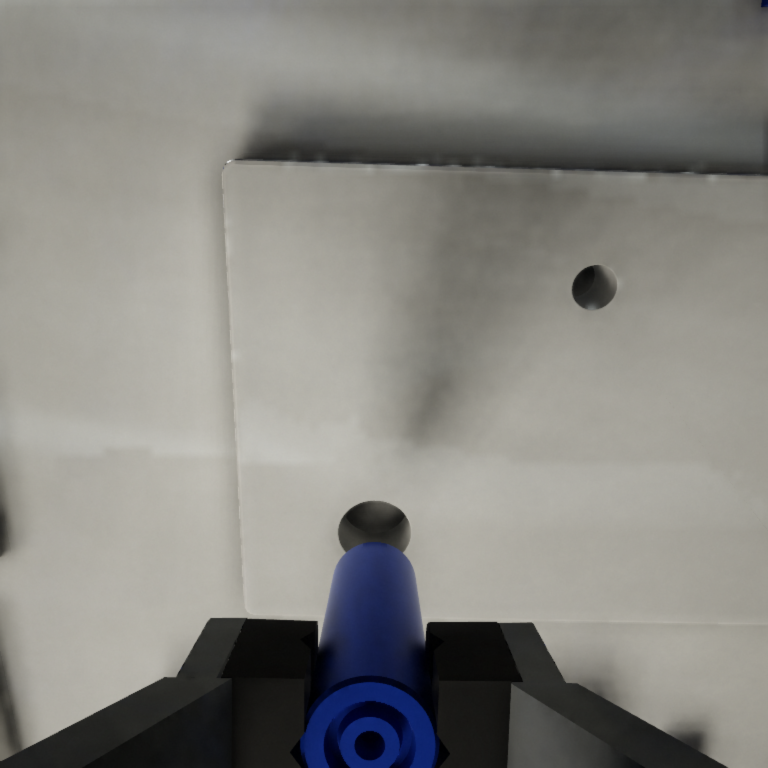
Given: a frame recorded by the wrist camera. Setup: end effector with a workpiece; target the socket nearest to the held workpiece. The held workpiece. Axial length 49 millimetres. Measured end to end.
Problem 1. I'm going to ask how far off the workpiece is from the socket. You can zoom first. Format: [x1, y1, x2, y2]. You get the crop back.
[140, 318, 590, 768]
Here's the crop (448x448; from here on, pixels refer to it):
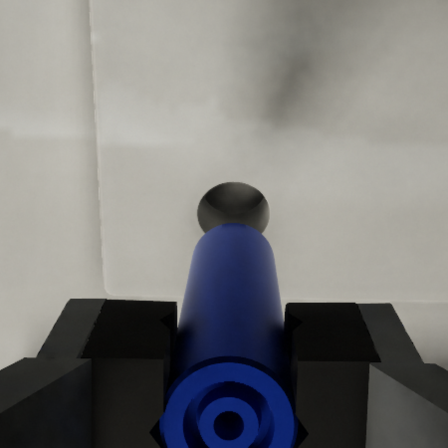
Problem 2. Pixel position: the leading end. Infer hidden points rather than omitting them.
x=233, y=262
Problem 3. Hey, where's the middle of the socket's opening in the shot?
x=233, y=214
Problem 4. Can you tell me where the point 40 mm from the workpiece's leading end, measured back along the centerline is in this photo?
x=230, y=380
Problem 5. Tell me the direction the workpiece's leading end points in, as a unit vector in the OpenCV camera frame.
[-0.01, -0.07, 1.00]
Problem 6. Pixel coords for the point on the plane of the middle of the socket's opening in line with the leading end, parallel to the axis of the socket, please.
x=233, y=197
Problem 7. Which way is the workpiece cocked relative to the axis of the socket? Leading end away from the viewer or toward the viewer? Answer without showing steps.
away
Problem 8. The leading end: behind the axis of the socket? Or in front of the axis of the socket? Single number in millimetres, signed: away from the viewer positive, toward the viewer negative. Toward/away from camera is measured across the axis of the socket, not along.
-4.5
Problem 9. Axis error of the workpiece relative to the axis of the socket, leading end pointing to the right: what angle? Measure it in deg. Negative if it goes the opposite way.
0
